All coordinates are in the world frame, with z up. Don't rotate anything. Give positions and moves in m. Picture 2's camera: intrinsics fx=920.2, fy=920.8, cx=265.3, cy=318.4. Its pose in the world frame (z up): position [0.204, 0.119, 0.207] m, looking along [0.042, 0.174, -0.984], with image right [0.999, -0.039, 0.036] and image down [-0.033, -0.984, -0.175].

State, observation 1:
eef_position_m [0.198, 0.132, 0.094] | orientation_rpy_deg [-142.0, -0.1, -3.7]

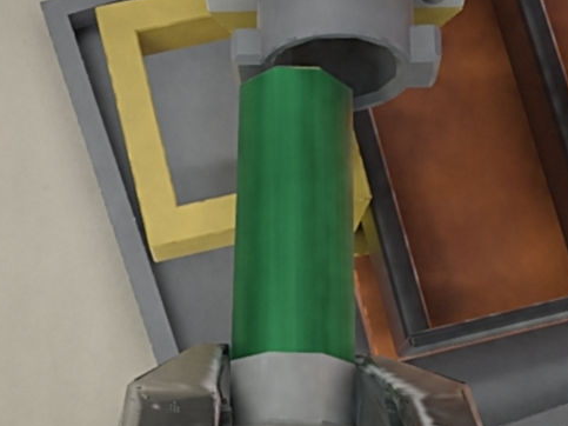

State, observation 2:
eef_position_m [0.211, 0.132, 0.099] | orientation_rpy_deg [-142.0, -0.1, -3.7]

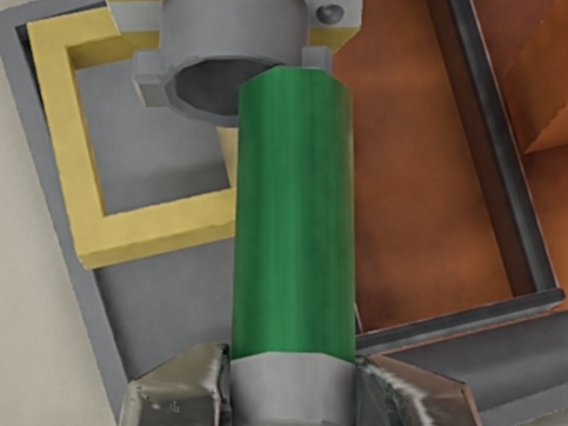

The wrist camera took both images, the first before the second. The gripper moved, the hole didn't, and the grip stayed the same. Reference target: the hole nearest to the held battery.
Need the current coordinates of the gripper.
[0.211, 0.132, 0.099]
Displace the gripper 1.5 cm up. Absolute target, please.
[0.211, 0.132, 0.114]
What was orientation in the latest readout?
[-142.0, -0.1, -3.7]
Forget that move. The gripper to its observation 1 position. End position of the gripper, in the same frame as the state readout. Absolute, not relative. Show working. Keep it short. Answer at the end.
Now at [0.211, 0.132, 0.099]
Move by [-0.013, 0.000, -0.005]
x: 0.211 - 0.013 = 0.198
y: 0.132 + 0.000 = 0.132
z: 0.099 - 0.005 = 0.094
Answer: [0.198, 0.132, 0.094]
